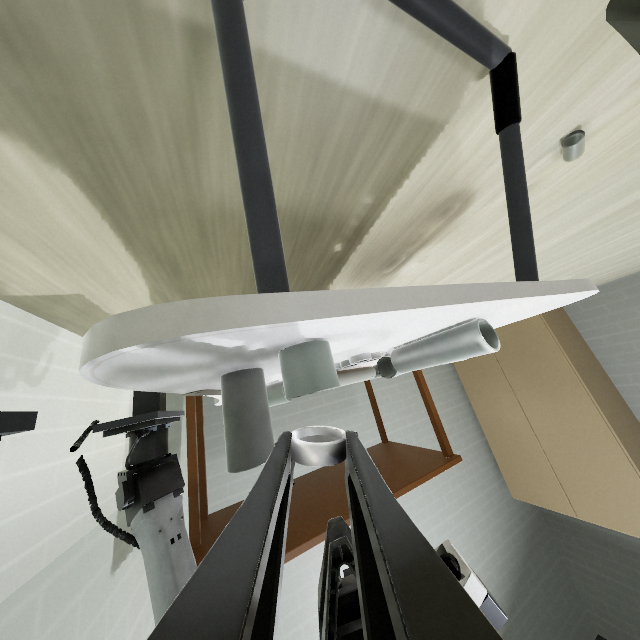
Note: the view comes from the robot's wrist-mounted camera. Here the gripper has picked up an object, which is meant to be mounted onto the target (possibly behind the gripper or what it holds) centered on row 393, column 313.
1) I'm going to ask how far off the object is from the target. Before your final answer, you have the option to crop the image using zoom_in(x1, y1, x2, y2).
zoom_in(250, 360, 380, 490)
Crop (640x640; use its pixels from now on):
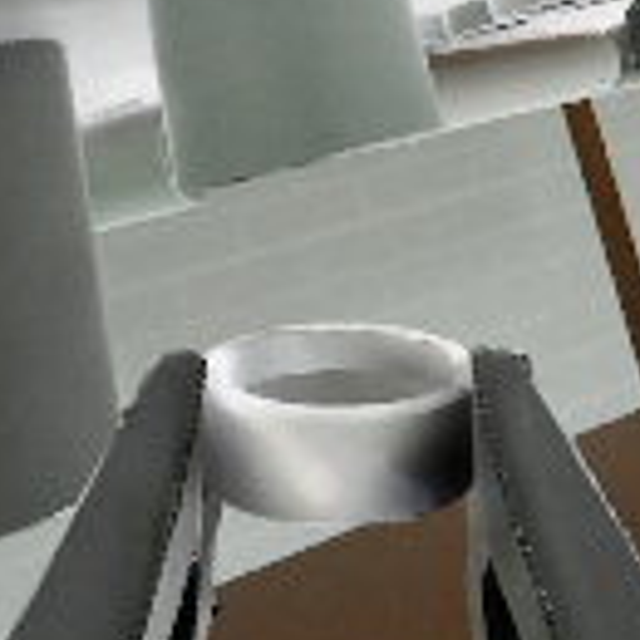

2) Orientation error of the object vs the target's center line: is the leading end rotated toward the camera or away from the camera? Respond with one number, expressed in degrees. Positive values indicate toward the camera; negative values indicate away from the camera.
7.0

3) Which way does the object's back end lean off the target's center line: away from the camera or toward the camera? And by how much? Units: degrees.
7.0° away

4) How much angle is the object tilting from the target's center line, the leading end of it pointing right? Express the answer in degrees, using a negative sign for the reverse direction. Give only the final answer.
13.0

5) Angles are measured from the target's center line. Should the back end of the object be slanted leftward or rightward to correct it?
It should be slanted rightward.

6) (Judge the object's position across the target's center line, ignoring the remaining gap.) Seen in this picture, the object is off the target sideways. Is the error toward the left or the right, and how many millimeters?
Toward the left, 2 mm

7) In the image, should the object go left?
No

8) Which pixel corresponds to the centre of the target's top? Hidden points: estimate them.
(313, 163)

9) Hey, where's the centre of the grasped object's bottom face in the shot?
(338, 362)

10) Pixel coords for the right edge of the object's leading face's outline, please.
(479, 359)

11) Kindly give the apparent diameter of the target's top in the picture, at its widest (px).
278

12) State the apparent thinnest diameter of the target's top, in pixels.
5

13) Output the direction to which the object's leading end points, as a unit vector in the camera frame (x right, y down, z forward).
[0.00, -0.98, 0.22]

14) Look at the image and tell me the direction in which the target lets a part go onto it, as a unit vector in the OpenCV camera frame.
[-0.23, -0.92, 0.31]

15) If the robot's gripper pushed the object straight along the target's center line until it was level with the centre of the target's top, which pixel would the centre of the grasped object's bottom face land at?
(297, 167)

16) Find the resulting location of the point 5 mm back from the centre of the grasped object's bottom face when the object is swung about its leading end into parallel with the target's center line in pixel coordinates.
(350, 423)

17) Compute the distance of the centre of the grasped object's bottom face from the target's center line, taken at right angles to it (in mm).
3

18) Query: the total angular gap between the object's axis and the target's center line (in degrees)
14.7
